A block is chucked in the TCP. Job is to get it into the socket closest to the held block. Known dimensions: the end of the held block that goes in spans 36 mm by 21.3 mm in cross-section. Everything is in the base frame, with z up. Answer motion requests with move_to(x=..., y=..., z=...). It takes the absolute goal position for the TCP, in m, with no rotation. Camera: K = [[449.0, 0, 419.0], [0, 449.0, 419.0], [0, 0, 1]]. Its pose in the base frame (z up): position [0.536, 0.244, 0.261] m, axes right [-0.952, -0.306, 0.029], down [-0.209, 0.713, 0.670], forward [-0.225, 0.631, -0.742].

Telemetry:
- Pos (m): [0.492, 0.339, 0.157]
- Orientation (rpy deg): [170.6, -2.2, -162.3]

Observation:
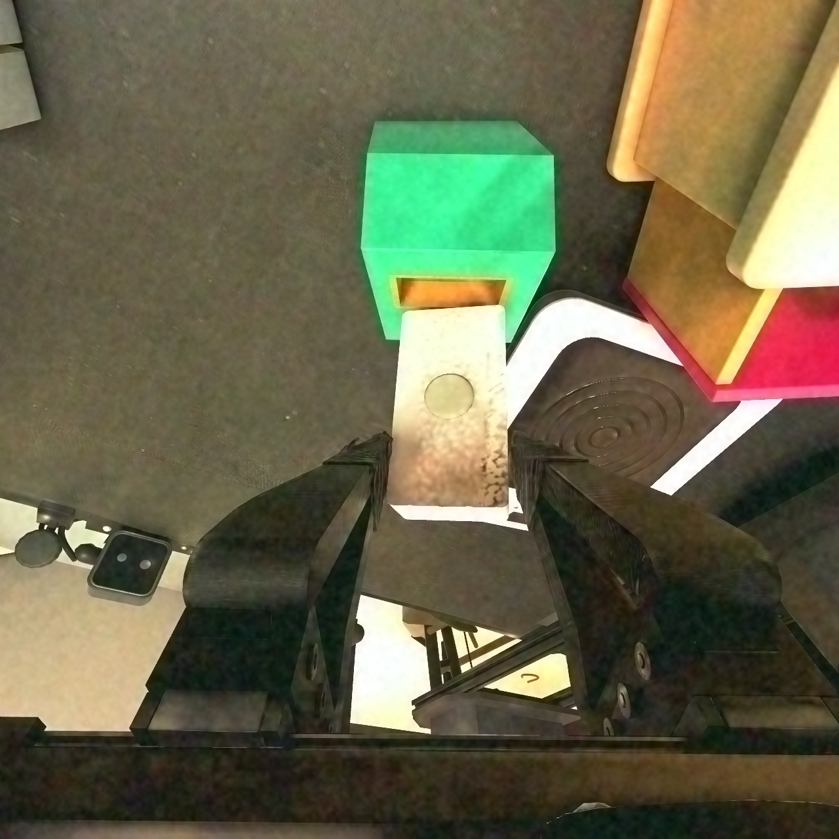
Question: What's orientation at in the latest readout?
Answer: [170.6, -2.2, -162.3]
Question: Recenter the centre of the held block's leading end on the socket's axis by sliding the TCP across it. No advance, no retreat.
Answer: move_to(x=0.497, y=0.333, z=0.162)
